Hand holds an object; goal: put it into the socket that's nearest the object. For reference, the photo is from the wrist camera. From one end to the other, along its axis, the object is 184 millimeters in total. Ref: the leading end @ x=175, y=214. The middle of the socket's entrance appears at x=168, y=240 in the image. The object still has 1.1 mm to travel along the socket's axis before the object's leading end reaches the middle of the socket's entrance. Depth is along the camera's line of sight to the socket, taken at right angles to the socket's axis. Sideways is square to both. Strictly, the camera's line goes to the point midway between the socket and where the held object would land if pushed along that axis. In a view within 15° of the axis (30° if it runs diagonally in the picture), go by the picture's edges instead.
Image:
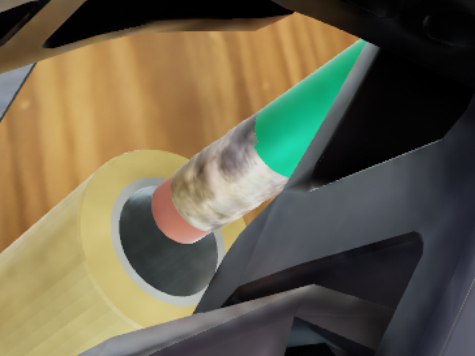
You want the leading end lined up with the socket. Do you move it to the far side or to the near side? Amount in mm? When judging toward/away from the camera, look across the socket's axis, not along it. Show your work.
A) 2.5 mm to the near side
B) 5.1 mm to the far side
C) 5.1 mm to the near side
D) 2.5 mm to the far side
Leading end at x=175, y=214, socket at x=168, y=240
Gap along the axis ≈ 1.1 mm
Pushed straight in, it lands at x=171, y=217
Its miss has a component of 15.4 px to the far side
Scale that way ≈ 6.1 px/mm
Offset = 15.4 / 6.1 = 2.5 mm
Answer: A

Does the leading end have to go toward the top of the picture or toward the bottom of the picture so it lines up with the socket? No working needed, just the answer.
down

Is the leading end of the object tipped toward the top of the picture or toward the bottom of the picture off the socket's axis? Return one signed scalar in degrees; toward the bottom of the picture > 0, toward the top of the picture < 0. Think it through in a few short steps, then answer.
Leading end at x=175, y=214
30 mm back along its center line: x=302, y=125
If it were straight, that would be at x=299, y=120
The difference has a component of 6.3 px toward the bottom of the picture
At about 8.46 px/mm, that's 6.3 / 8.46 = 0.7 mm
Its tail end leans asin(0.7 / 30) = 1° that way, so its leading end points toward the top of the picture
Answer: -1
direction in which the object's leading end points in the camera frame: [-0.55, 0.48, 0.68]
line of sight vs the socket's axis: 37 degrees
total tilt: 1 degree
